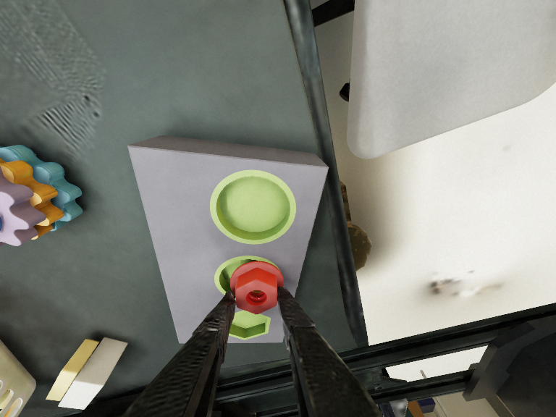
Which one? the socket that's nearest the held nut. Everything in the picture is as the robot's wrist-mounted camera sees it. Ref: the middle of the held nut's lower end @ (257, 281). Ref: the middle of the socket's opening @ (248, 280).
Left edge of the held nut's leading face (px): (230, 281)
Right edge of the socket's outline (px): (277, 281)
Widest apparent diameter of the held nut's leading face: 53 px
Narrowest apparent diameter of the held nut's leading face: 41 px
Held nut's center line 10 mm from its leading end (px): (256, 294)
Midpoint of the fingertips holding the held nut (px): (257, 291)
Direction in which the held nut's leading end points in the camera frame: [-0.07, -0.37, 0.93]
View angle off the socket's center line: 51°
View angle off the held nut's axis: 44°
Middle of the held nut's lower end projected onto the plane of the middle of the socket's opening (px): (257, 279)

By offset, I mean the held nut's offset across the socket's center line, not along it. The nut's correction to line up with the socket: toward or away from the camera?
Away

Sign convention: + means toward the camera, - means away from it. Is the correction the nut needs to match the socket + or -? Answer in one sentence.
The correction is -.

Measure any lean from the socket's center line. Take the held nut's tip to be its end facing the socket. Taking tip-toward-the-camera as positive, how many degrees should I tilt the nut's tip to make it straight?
8 degrees

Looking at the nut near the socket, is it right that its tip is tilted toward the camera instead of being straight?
No

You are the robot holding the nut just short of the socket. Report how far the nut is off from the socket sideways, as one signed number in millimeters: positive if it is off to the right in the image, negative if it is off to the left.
+5.6 mm

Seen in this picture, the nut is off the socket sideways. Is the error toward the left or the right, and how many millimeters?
Toward the right, 5.6 mm
